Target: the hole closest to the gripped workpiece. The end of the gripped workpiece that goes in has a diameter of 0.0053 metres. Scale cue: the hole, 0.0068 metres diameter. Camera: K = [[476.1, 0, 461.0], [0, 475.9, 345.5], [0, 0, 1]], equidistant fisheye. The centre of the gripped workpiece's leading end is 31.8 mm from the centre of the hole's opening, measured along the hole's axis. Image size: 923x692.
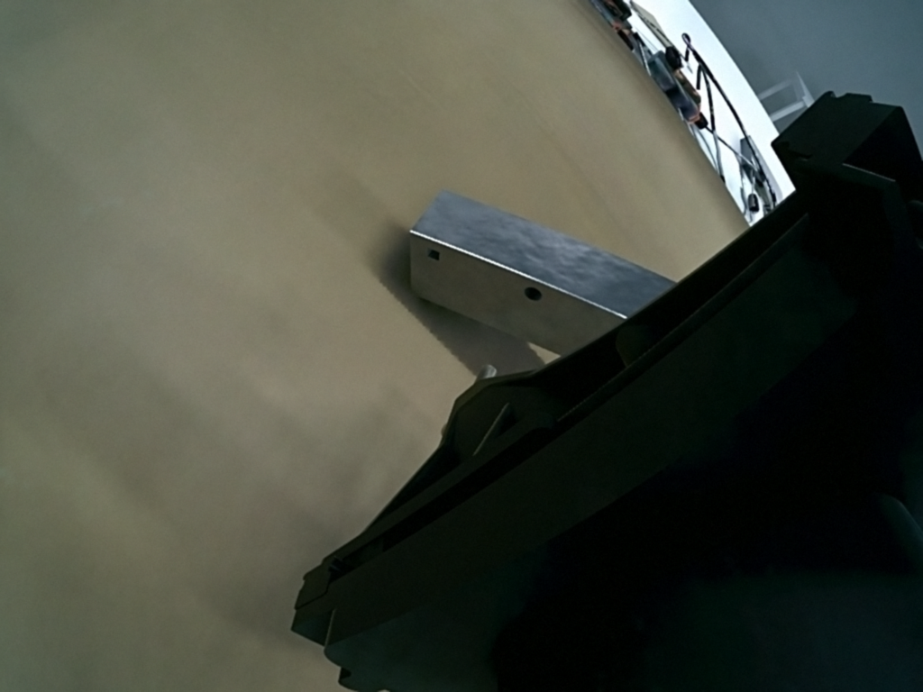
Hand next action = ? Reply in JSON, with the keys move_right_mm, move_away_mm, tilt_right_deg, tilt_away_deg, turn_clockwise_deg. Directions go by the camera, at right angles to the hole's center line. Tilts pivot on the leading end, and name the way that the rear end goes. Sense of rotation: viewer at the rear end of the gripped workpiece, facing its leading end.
{"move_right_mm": 2.3, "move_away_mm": -5.8, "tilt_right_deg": 1, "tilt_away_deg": 1, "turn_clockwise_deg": 0}
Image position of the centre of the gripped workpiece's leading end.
(490, 368)
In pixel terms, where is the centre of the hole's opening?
(533, 294)
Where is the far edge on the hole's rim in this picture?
(530, 299)
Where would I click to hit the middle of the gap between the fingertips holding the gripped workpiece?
(477, 396)
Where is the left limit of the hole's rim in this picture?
(524, 289)
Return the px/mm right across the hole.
2.8
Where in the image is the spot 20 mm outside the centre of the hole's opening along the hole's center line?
(513, 336)
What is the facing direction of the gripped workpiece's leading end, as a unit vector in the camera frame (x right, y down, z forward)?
[0.43, -0.75, 0.50]
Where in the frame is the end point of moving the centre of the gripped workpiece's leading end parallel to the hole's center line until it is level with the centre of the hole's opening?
(523, 300)
